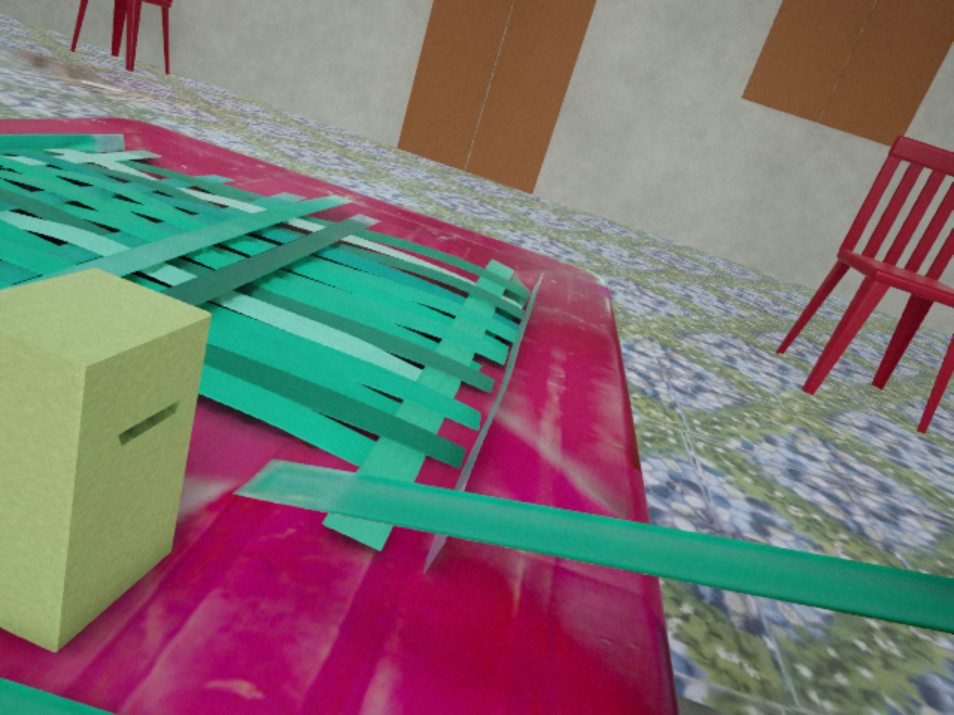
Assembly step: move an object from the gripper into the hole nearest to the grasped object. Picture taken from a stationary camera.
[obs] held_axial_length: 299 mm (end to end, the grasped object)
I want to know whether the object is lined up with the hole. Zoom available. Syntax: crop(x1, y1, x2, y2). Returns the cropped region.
crop(0, 150, 550, 700)
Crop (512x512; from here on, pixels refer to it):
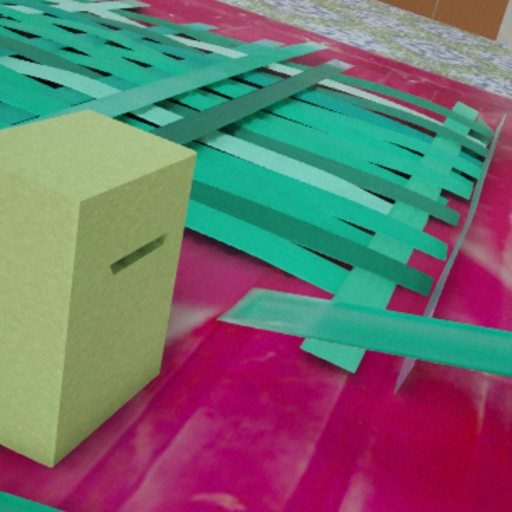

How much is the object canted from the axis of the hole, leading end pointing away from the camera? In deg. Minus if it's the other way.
10

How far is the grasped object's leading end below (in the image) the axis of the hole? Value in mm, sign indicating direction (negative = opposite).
2.0

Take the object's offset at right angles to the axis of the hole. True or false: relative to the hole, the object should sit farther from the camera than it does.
False

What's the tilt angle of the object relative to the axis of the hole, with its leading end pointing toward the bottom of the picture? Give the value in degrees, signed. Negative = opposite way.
11

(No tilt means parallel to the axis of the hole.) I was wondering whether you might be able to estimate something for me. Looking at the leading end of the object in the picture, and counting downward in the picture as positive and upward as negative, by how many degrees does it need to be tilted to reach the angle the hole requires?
-11°
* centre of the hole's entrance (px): [140, 253]
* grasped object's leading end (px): [234, 303]
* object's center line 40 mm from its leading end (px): [411, 336]
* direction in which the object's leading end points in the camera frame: [-0.97, -0.13, 0.22]
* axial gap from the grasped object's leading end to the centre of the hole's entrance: 18.1 mm
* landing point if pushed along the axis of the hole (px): [161, 272]
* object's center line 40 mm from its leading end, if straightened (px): [405, 374]
